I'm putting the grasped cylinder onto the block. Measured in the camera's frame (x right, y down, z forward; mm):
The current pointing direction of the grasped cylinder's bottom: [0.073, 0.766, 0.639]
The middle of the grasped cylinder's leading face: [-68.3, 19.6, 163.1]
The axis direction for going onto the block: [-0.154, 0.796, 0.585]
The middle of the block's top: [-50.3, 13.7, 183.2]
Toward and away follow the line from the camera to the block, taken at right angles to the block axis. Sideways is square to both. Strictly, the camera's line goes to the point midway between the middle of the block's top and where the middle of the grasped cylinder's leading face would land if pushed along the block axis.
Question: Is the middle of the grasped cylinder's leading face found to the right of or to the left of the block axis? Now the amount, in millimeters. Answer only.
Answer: 23.9 mm left
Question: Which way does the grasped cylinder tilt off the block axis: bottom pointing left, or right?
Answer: right
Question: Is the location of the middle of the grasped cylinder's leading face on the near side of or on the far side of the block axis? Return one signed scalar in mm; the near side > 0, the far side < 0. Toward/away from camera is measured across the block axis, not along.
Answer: 13.2
